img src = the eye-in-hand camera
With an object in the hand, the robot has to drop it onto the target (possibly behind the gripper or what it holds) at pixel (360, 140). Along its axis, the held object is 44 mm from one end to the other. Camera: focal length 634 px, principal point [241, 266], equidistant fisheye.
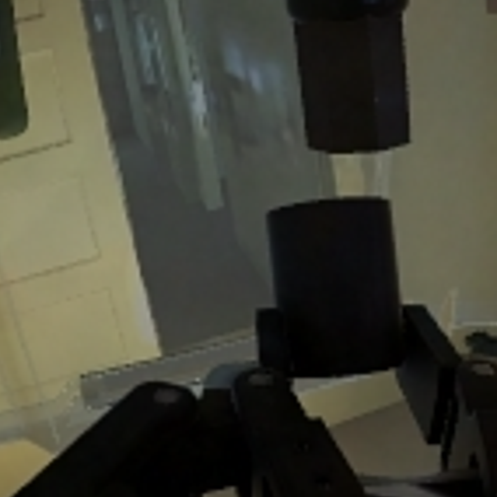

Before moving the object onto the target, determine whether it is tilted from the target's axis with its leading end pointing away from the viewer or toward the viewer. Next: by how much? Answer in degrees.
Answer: Away, 28°
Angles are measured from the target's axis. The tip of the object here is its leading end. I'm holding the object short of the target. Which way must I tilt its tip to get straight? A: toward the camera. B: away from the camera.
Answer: A
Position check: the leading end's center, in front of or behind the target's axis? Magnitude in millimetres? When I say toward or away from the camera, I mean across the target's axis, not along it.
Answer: Hard to tell from this view: probably between 13.0 mm in front and 3.0 mm behind. I'd look again from closer, or from another side.
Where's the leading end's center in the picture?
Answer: [327, 208]
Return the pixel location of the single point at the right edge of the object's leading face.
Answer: [390, 201]
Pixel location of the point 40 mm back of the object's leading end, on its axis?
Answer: [342, 356]
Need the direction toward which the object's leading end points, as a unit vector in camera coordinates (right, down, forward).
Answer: [-0.10, -0.99, 0.07]
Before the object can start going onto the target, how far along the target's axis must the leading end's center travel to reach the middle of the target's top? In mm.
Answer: 17.7 mm
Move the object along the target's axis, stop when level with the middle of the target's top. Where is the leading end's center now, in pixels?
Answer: [321, 145]
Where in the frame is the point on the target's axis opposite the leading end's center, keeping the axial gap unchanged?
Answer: [364, 203]
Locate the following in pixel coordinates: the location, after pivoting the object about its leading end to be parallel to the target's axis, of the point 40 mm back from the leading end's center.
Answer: [337, 336]
